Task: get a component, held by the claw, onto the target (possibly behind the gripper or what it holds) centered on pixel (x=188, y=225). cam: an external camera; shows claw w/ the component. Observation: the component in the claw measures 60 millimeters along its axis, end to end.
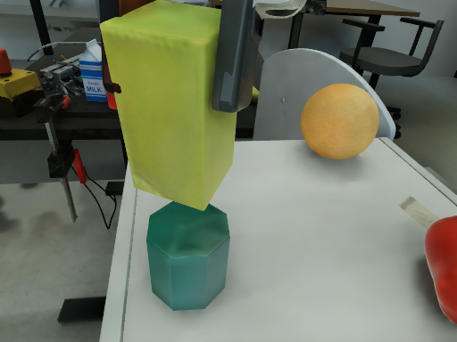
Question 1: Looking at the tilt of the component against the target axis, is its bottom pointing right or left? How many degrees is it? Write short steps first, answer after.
Bottom at [186, 175]
50 mm back along its center line: [179, 52]
If it were straight, that would be at [185, 46]
The difference has a component of 5.5 px left
At about 3.31 px/mm, that's 5.5 / 3.31 = 1.7 mm
Its tail end leans asin(1.7 / 50) = 2° that way, so its bottom points right
Final answer: 2° right
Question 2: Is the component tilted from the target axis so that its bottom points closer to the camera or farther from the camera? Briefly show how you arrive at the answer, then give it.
Bottom at [186, 175]
50 mm back along its center line: [179, 52]
If it were straight, that would be at [185, 46]
The difference has a component of 5.0 px closer to the camera
At about 0.84 px/mm, that's 5.0 / 0.84 = 6.0 mm
Its tail end leans asin(6.0 / 50) = 7° that way, so its bottom points farther from the camera
Final answer: farther
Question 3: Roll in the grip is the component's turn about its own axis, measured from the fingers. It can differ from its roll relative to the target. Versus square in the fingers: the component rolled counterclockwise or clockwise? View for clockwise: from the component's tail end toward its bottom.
clockwise
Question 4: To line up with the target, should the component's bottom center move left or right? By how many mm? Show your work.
Bottom at [186, 175], target at [188, 225]
Gap along the axis ≈ 29.6 mm
Pushed straight on, it lands at [186, 227]
Its miss has a component of 2.6 px left
Scale that way ≈ 2.19 px/mm
Offset = 2.6 / 2.19 = 1.2 mm
Final answer: 1.2 mm right
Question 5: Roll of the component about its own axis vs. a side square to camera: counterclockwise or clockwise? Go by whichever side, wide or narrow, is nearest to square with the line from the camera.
clockwise
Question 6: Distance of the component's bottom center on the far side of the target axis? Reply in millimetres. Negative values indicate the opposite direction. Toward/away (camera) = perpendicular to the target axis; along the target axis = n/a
-1.4
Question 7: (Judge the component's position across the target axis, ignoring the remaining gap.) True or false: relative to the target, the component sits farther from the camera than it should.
False
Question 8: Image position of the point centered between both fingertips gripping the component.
[176, 101]
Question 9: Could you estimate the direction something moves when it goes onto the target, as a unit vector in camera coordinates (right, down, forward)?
[-0.07, 0.82, 0.57]
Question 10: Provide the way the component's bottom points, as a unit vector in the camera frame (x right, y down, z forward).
[-0.05, 0.74, 0.67]
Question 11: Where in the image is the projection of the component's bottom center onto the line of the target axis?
[188, 173]
